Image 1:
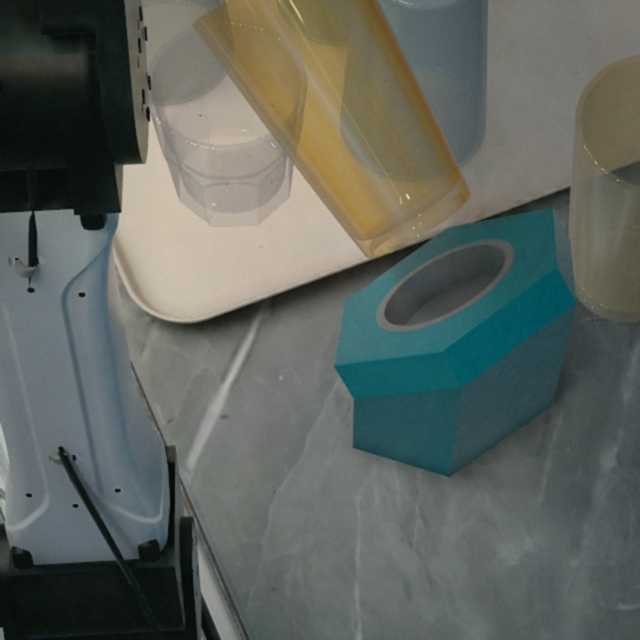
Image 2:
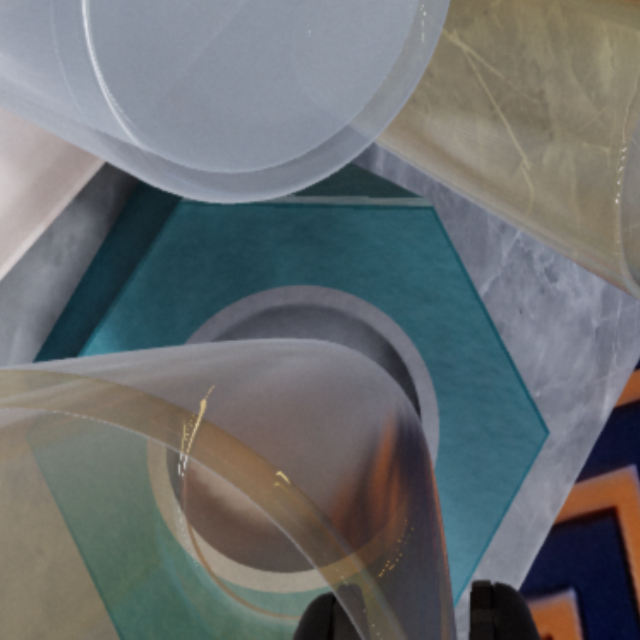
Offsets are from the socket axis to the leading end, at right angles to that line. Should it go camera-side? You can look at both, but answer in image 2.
No.
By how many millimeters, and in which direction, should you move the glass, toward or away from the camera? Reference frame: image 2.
2 mm away from the camera
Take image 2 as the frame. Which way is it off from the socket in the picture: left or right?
Right
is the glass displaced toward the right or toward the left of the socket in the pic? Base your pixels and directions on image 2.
toward the right
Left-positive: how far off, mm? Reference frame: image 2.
-3 mm
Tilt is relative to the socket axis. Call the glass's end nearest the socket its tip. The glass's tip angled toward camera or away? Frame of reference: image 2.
away
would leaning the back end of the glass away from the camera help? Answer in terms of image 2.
yes
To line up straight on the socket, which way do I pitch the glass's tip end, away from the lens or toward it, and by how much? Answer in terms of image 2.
Toward the lens, 7°
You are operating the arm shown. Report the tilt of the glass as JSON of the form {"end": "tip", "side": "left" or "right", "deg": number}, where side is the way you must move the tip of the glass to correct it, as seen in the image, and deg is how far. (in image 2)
{"end": "tip", "side": "left", "deg": 11}
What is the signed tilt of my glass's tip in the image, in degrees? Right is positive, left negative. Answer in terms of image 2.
11°
